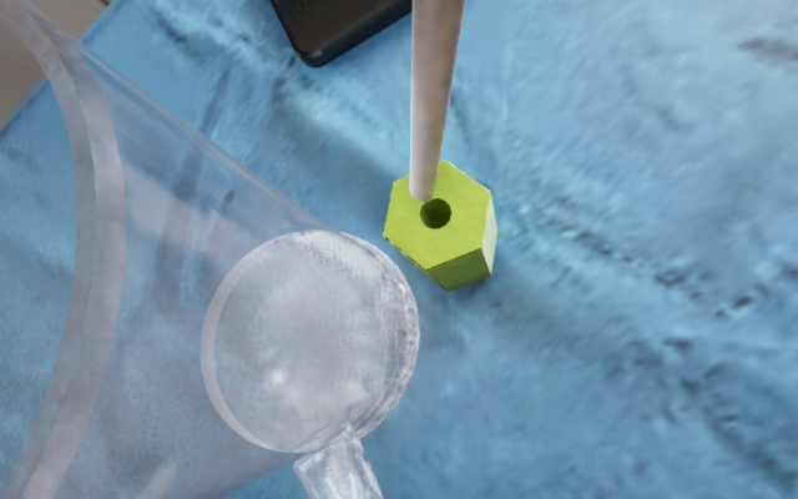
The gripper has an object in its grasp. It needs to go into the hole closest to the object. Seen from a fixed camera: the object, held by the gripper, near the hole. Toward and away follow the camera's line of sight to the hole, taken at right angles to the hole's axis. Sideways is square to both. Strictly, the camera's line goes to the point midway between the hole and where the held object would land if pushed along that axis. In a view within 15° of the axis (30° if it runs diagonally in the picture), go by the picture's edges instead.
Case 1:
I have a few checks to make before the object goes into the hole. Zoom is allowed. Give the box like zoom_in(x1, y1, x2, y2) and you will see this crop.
zoom_in(380, 140, 510, 270)
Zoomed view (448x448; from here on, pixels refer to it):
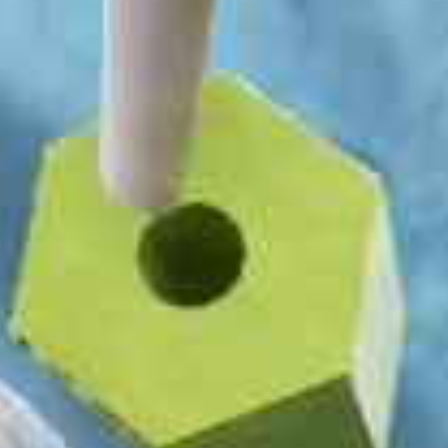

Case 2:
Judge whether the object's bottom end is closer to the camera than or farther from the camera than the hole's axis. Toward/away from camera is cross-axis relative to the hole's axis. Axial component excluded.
farther

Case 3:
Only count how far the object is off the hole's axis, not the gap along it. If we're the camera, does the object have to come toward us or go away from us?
toward us

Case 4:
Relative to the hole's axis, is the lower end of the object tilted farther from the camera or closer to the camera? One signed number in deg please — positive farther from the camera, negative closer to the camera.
6

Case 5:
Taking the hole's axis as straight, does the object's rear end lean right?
yes

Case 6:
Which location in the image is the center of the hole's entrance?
(190, 255)

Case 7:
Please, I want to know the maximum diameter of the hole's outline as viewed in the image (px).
112

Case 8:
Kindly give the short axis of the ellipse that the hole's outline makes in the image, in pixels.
104

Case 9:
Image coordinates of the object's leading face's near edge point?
(165, 211)

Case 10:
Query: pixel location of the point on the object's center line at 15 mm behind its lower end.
(151, 104)

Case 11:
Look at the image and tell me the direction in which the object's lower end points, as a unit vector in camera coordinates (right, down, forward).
[0.02, 0.21, 0.98]

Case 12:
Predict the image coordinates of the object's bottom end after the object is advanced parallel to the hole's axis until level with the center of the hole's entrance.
(168, 214)

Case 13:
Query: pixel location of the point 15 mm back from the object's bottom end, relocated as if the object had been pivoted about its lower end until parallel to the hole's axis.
(105, 105)

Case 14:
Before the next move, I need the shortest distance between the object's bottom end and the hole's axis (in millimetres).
4
